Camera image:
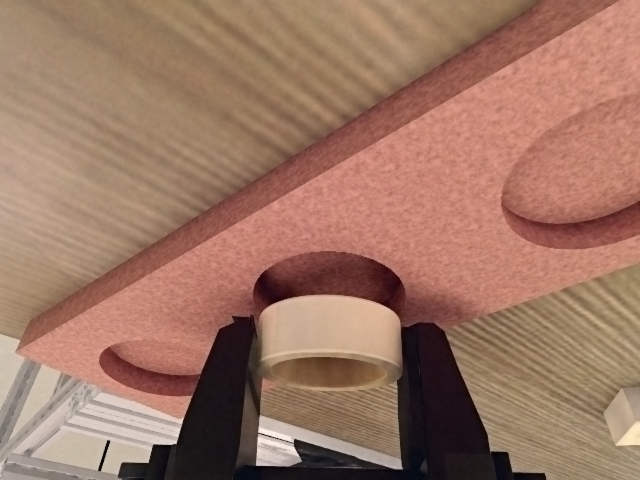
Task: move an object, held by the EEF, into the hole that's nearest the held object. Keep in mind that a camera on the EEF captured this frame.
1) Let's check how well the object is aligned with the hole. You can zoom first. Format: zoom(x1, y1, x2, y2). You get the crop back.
zoom(210, 170, 460, 420)
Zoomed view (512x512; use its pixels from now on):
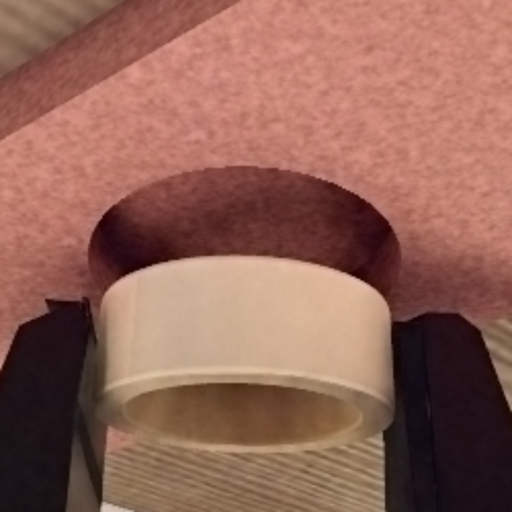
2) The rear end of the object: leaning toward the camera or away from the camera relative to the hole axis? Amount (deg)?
Away, 11°
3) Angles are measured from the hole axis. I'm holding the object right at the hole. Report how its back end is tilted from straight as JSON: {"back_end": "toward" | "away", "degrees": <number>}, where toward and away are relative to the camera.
{"back_end": "away", "degrees": 11}
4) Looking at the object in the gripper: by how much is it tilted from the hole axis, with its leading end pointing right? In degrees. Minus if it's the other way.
+1
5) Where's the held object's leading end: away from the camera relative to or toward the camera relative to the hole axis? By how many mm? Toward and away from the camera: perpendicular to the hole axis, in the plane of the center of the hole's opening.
Away, 3 mm
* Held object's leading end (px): x=245, y=311
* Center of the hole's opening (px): x=244, y=267
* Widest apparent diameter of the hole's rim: 314 px
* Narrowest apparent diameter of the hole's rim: 180 px
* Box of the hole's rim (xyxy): [87, 167, 401, 346]
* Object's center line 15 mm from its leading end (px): x=242, y=417
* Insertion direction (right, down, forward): [0.01, -0.75, 0.66]
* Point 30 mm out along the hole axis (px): x=243, y=471
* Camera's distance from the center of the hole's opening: 14.1 cm
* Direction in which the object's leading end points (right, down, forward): [0.03, -0.86, 0.50]
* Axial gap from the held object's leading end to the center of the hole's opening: 5 mm
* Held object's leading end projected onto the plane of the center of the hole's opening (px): x=245, y=278
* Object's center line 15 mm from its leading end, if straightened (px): x=244, y=409
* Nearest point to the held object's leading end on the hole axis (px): x=244, y=300
